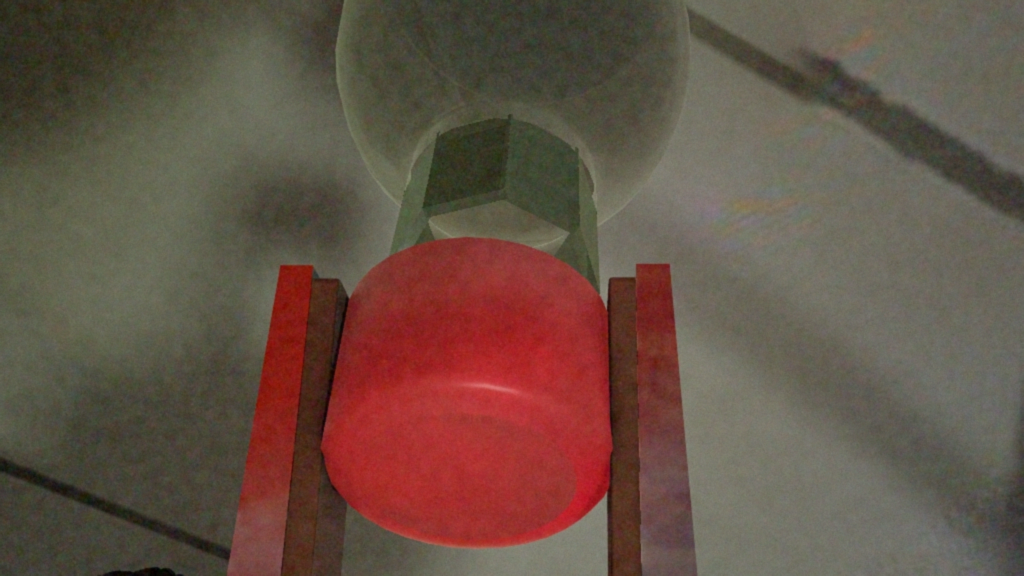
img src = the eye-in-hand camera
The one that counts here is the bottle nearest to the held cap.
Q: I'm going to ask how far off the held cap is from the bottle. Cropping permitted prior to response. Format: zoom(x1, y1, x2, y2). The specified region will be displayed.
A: zoom(250, 56, 770, 576)
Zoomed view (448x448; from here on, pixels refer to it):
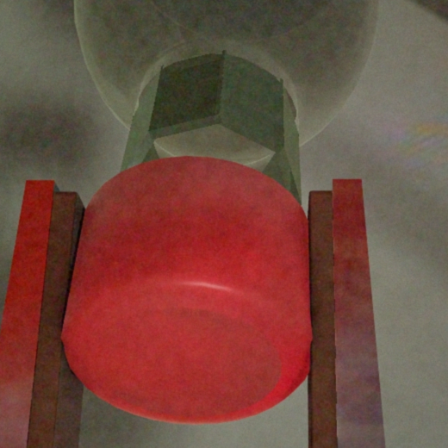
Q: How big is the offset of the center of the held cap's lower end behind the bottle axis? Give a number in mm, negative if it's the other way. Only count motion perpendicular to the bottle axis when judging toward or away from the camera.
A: +3.0
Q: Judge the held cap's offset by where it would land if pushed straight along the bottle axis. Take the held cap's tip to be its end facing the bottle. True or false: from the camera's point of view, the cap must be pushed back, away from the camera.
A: False
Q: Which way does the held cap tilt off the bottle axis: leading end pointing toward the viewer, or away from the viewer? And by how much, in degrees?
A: 12° toward
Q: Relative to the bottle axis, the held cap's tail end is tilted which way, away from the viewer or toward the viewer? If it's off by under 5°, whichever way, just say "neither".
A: away
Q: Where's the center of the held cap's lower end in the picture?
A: (197, 228)
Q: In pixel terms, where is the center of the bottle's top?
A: (209, 194)
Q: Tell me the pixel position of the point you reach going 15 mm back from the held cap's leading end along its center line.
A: (190, 314)
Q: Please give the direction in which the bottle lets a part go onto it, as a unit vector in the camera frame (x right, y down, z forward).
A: [0.04, -0.57, 0.82]
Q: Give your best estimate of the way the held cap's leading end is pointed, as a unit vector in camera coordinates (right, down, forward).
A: [0.04, -0.72, 0.69]
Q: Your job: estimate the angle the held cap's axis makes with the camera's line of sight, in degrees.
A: 48
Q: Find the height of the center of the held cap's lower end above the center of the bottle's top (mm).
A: 4.2
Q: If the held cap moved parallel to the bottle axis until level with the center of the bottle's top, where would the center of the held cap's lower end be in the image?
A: (199, 210)
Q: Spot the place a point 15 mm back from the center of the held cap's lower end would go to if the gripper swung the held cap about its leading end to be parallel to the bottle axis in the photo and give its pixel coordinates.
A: (190, 297)
